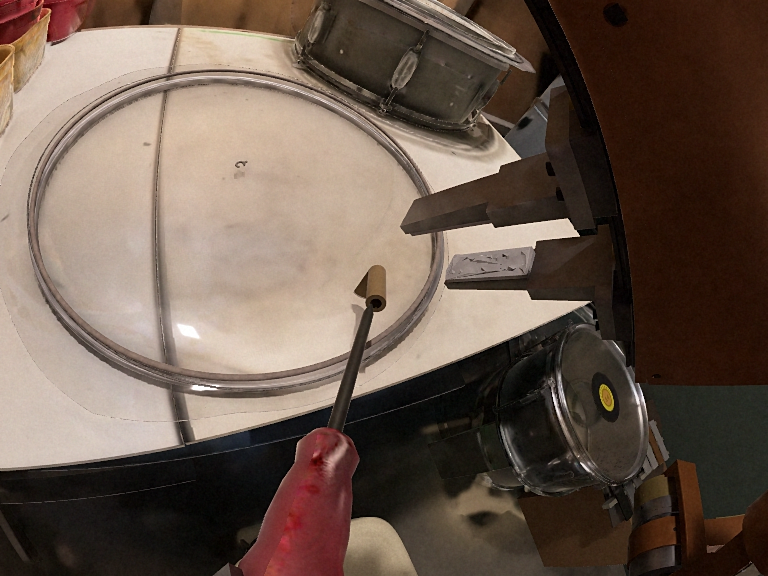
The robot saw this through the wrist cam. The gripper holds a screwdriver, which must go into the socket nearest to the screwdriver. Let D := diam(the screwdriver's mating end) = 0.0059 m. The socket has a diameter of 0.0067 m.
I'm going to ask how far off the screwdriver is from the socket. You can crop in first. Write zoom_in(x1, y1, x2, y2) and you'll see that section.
zoom_in(320, 270, 420, 370)
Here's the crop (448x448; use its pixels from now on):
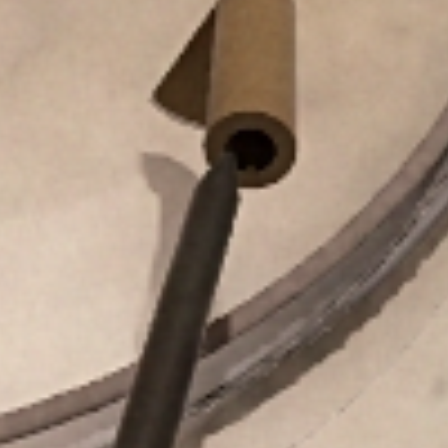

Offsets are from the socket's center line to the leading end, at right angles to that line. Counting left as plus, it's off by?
2.8 mm

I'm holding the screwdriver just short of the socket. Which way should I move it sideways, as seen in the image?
Right.

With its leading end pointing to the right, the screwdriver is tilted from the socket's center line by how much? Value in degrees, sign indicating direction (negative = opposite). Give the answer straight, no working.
6.9

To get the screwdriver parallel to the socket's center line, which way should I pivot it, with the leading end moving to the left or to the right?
left

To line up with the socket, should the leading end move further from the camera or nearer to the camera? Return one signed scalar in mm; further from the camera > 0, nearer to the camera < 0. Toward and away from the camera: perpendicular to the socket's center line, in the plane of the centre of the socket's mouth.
0.6
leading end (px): (228, 156)
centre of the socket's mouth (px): (250, 150)
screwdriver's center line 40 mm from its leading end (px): (170, 354)
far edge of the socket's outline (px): (249, 172)
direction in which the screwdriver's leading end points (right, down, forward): [0.12, -0.49, 0.87]
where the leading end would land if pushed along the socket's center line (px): (229, 145)
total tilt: 6.9 degrees
